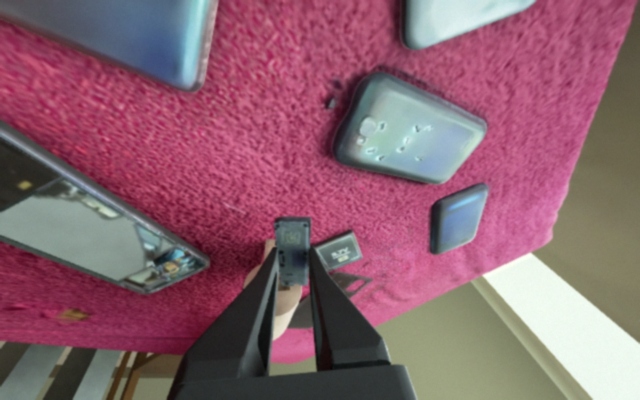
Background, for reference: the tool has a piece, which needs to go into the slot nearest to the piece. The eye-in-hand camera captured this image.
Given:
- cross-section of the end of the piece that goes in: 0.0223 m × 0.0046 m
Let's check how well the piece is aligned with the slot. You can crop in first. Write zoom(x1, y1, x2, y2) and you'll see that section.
zoom(220, 190, 360, 330)
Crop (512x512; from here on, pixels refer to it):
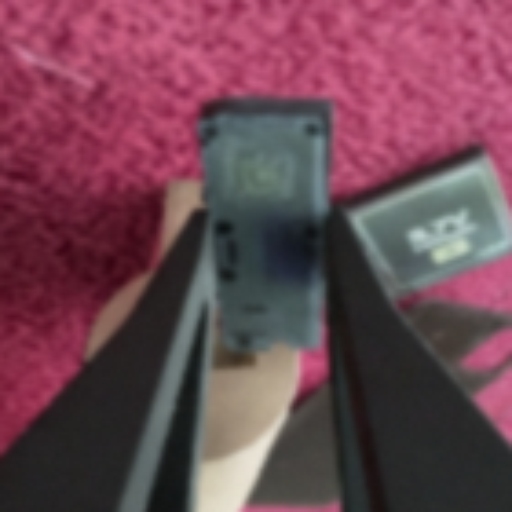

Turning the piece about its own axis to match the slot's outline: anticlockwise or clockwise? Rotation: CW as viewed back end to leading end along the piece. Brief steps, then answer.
Across its leading end, its midline runs from (229, 342) to (315, 345)
Matched to the slot, that would run from (228, 352) to (315, 336)
So it's rolled about 14° clockwise
Answer: Anticlockwise

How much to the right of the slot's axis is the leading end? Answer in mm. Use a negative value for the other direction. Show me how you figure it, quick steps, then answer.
Leading end at (272, 344), slot at (196, 353)
Gap along the axis ≈ 7.4 mm
Pushed straight in, it lands at (265, 362)
Its miss has a component of 68.3 px to the right
Scale that way ≈ 4.66 px/mm
Offset = 68.3 / 4.66 = 14.7 mm
Answer: 14.7

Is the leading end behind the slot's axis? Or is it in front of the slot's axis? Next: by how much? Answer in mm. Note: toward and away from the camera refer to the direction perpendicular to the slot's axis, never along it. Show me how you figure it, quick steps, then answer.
Leading end at (272, 344), slot at (196, 353)
Gap along the axis ≈ 7.4 mm
Pushed straight in, it lands at (265, 362)
Its miss has a component of 13.5 px away from the viewer
Scale that way ≈ 4.41 px/mm
Offset = 13.5 / 4.41 = 3.1 mm
Answer: Behind, 3.1 mm

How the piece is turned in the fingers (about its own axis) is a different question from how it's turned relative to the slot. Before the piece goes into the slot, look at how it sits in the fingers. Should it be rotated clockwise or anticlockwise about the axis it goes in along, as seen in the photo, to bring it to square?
It should be rotated anticlockwise.

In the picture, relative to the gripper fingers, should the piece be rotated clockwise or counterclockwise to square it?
It should be rotated counterclockwise.

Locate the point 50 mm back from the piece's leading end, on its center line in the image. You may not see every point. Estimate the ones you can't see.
(265, 176)

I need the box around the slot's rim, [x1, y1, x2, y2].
[133, 333, 255, 373]

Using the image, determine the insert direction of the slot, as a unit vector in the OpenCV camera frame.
[-0.29, 0.77, 0.57]
